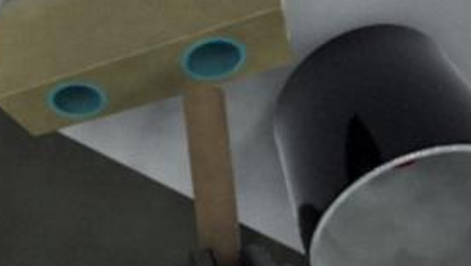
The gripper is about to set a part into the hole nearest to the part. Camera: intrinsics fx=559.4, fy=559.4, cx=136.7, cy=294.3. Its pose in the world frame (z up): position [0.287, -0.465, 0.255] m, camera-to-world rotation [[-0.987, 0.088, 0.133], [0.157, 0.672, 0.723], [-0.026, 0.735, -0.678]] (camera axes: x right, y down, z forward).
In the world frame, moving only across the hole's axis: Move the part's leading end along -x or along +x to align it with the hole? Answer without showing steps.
-x

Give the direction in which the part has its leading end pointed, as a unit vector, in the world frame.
[0.01, -0.36, -0.93]

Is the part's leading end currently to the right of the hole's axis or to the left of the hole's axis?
Left

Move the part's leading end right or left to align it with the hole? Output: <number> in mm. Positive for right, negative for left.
4.6

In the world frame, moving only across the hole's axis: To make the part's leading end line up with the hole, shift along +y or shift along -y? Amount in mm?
-y, 0.1 mm

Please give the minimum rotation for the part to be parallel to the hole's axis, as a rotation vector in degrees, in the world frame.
[-7, 1, 0]

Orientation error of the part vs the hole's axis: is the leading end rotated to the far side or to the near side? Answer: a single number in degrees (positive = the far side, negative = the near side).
7

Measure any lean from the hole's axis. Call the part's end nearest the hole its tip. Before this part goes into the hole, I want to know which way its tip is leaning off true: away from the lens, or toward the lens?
Away from the lens

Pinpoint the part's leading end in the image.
x=203, y=100

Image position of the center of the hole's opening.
x=213, y=59

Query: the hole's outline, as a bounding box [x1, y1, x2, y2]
[187, 41, 240, 76]

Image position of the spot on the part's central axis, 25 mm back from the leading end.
x=210, y=160

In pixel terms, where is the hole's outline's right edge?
x=240, y=55

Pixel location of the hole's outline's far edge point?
x=214, y=75

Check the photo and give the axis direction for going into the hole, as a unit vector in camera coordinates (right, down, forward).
[-0.05, -0.97, 0.25]

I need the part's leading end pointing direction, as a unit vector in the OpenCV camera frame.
[-0.04, -0.92, 0.38]

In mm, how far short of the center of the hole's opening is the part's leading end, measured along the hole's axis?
15.5 mm

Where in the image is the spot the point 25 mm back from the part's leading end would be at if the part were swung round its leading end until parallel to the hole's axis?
x=210, y=165

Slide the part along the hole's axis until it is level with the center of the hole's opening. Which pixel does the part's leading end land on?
x=200, y=61

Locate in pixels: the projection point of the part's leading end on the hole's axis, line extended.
x=217, y=98
